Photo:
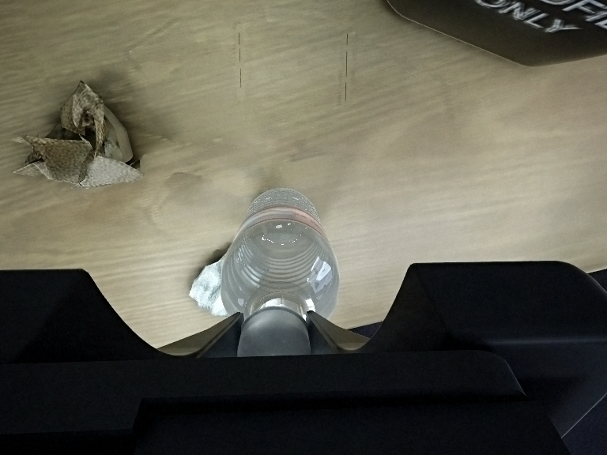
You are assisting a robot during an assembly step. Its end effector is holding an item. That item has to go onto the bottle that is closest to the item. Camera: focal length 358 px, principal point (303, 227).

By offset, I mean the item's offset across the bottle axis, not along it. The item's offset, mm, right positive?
-2 mm
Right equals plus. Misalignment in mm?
-2 mm
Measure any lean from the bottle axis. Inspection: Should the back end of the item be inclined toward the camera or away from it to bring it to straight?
The back end should be inclined 5° away from the camera.
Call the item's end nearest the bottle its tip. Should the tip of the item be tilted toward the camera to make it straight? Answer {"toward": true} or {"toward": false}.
{"toward": true}
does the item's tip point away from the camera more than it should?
yes
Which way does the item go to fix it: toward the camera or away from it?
Toward the camera, 2 mm.
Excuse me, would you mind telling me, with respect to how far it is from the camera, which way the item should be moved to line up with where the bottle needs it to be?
Nearer the camera
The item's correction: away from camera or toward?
Toward the camera.
